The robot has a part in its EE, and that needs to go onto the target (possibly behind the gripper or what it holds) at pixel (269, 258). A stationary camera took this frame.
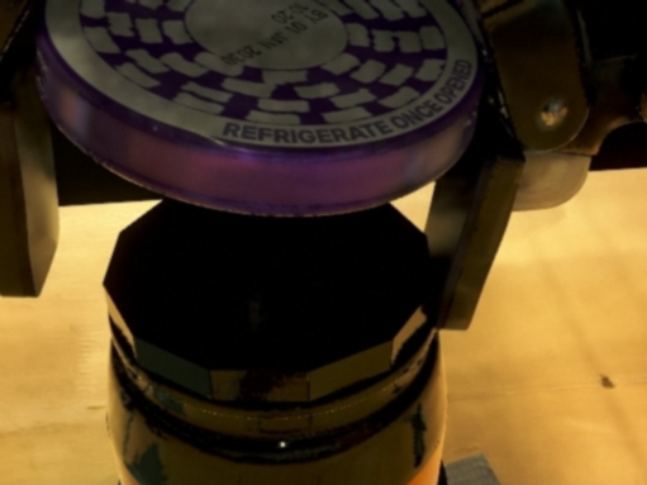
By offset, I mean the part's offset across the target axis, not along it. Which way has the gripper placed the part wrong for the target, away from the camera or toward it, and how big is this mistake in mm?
Away from the camera, 1.6 mm.
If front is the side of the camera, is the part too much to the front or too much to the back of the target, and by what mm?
Too much to the back, 1.6 mm.
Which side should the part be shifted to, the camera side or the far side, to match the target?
The camera side, 1.6 mm.
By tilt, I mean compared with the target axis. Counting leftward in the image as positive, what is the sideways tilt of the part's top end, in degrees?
-7.3°
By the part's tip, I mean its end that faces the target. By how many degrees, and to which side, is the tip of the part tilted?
7.3° to the left
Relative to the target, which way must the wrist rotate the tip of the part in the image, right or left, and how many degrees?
Right, 7.3 degrees
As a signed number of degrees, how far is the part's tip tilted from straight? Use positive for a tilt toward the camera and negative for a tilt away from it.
-6.3°
